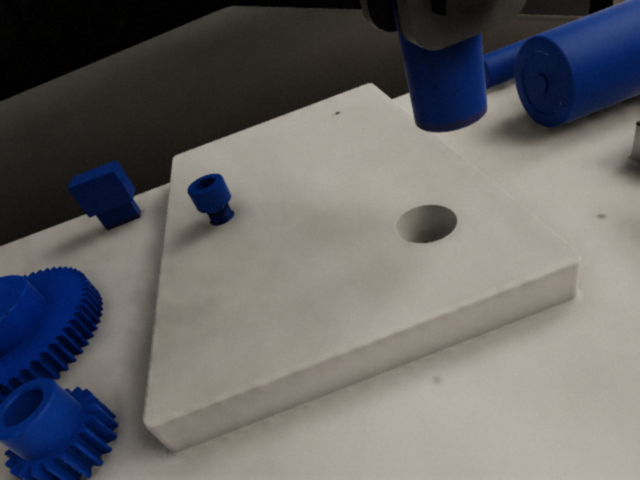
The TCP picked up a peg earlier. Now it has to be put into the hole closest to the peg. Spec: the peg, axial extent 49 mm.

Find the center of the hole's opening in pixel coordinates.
(425,222)
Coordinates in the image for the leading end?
(450,116)
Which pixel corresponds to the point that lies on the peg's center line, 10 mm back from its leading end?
(444,74)
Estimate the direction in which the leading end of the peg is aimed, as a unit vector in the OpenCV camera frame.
[0.30, 0.75, 0.58]
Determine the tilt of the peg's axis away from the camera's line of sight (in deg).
64.9°
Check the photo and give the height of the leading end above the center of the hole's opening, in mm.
30 mm
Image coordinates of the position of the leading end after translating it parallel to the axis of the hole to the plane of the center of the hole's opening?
(461,217)
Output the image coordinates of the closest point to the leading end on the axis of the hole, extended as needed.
(408,124)
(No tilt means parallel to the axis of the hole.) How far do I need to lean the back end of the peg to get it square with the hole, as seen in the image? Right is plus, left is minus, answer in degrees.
1.7°
